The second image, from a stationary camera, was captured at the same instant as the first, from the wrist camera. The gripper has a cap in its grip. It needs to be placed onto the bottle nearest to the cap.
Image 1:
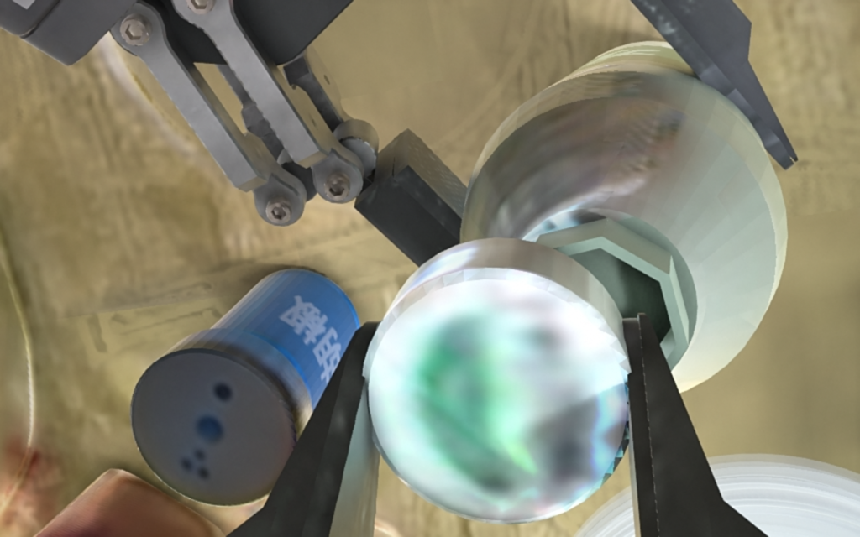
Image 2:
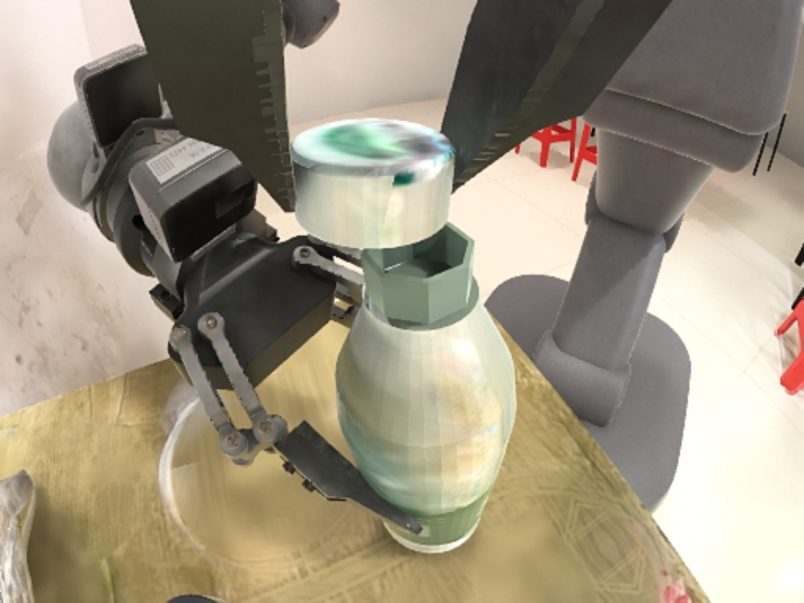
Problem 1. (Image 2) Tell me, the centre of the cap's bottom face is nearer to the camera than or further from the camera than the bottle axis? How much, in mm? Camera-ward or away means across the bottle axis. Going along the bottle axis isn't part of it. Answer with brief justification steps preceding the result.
Image 2: leading end at (371, 207), bottle at (418, 246)
Image 1: leading end at (505, 356), bottle at (588, 330)
Let g be the gap along the axis, d the offset away from image 2's camera, and s the offset to the right in image 2
s ≈ -9.0 mm
In image 2 it looks 8.0 mm out along the axis: 0.83 g + 0.56 d + 0.04 s = 8.0
In image 1 it looks 5.7 mm out along the axis: 0.33 g - 0.94 d - 0.05 s = 5.7
Solving: g = 11.2 mm, d = -1.7 mm
Final answer: nearer, 1.7 mm

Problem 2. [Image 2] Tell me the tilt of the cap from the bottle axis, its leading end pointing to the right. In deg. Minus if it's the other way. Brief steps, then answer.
Leading end at (371, 207)
10 mm back along its center line: (371, 160)
If it were straight, that would be at (366, 161)
The difference has a component of 5.4 px to the right
At about 5.44 px/mm, that's 5.4 / 5.44 = 1.0 mm
Its tail end leans asin(1.0 / 10) = 6° that way, so its leading end points to the left
Final answer: -6

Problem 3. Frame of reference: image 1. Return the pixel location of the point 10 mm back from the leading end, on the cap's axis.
(499, 389)

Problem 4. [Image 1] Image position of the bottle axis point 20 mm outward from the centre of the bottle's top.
(573, 388)

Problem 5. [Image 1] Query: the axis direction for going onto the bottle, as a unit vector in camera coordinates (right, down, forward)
[0.23, -0.27, 0.94]

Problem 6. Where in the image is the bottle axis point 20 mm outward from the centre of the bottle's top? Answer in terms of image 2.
(414, 160)

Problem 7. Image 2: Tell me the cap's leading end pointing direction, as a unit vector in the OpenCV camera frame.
[-0.04, 0.74, 0.67]

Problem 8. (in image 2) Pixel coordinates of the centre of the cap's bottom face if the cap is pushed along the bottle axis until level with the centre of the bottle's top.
(377, 254)

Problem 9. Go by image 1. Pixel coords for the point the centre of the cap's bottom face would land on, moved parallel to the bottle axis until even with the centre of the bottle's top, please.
(518, 327)
